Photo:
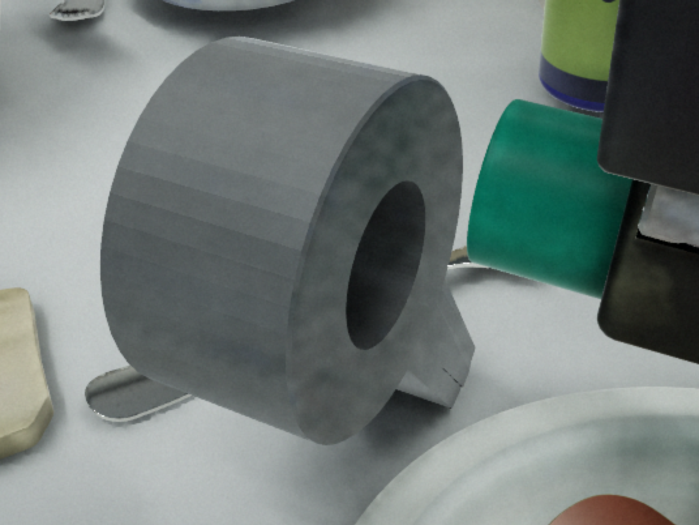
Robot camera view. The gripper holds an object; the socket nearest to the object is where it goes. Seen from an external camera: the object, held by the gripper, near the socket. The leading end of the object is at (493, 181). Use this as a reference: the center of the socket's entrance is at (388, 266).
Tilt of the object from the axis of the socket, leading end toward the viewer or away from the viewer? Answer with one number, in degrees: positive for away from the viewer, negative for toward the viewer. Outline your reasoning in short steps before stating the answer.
Leading end at (493, 181)
10 mm back along its center line: (550, 196)
If it were straight, that would be at (549, 195)
The difference has a component of 1.7 px away from the viewer
At about 1.47 px/mm, that's 1.7 / 1.47 = 1.2 mm
Its rear end leans asin(1.2 / 10) = 7° that way, so its leading end points toward the viewer
So: -7

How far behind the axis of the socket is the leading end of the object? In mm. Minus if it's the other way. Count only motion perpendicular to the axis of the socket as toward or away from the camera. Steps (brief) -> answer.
Leading end at (493, 181), socket at (388, 266)
Gap along the axis ≈ 16.0 mm
Pushed straight in, it lands at (408, 160)
Its miss has a component of 8.7 px toward the viewer
Scale that way ≈ 2.08 px/mm
Offset = 8.7 / 2.08 = 4.2 mm
So: -4.2

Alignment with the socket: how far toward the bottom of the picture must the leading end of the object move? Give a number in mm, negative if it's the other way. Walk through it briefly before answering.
Leading end at (493, 181), socket at (388, 266)
Gap along the axis ≈ 16.0 mm
Pushed straight in, it lands at (408, 160)
Its miss has a component of 107.9 px toward the top of the picture
Scale that way ≈ 5.65 px/mm
Offset = 107.9 / 5.65 = 19.1 mm
So: 19.1

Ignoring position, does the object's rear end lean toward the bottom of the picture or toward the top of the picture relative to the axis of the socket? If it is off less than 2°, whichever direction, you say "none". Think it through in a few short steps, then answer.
Leading end at (493, 181)
10 mm back along its center line: (550, 196)
If it were straight, that would be at (549, 195)
The difference has a component of 0.1 px toward the bottom of the picture
At about 6.11 px/mm, that's 0.1 / 6.11 = 0.0 mm
Its rear end leans asin(0.0 / 10) = 0° that way
So: none
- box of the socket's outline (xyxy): [346, 181, 425, 349]
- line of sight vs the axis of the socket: 69°
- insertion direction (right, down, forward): [-0.88, -0.28, 0.38]
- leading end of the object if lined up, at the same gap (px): (469, 290)
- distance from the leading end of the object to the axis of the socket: 19.6 mm
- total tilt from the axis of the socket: 7°
